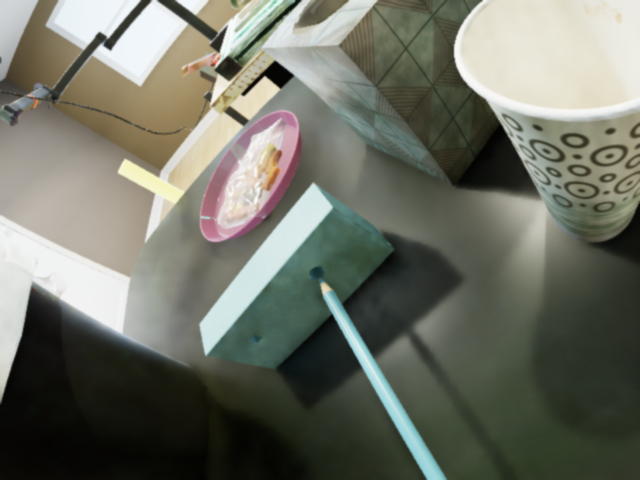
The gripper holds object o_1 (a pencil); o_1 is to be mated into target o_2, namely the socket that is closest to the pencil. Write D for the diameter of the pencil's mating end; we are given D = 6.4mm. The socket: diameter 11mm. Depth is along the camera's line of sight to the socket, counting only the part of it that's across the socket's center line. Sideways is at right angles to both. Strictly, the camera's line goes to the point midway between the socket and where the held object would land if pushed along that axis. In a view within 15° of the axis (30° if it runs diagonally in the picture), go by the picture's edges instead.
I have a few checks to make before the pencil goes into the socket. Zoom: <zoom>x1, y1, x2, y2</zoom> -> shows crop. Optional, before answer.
<zoom>260, 220, 360, 320</zoom>
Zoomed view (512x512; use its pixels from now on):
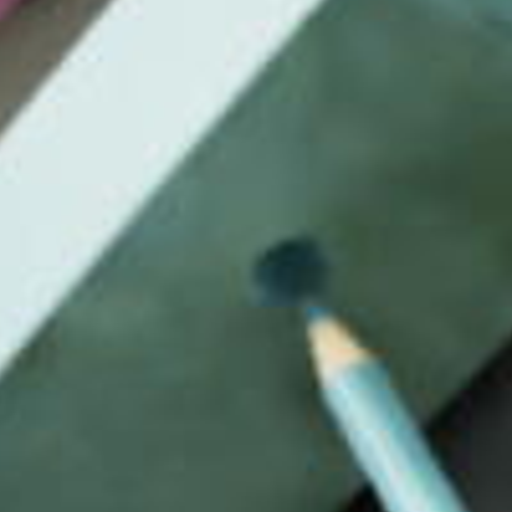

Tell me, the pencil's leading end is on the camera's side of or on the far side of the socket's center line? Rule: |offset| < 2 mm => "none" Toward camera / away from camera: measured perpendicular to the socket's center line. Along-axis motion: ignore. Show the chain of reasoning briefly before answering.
Leading end at [306, 299], socket at [290, 272]
Gap along the axis ≈ 7.5 mm
Pushed straight in, it lands at [283, 258]
Its miss has a component of 15.5 px towards the camera
Scale that way ≈ 5.54 px/mm
Offset = 15.5 / 5.54 = 2.8 mm
Answer: Camera's side

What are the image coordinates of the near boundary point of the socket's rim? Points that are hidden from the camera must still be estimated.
[275, 245]

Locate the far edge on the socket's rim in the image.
[305, 298]

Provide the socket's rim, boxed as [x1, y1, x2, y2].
[248, 237, 332, 306]

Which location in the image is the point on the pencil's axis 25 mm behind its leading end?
[391, 450]

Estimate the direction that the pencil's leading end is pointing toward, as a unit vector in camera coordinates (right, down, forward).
[-0.37, -0.58, 0.73]

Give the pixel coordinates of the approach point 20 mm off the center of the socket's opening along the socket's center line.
[355, 385]

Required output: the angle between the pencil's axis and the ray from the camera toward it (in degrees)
49°

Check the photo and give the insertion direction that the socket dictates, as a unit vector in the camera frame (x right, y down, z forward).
[-0.37, -0.58, 0.73]

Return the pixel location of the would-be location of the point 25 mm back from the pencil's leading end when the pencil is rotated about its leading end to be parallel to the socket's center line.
[392, 450]
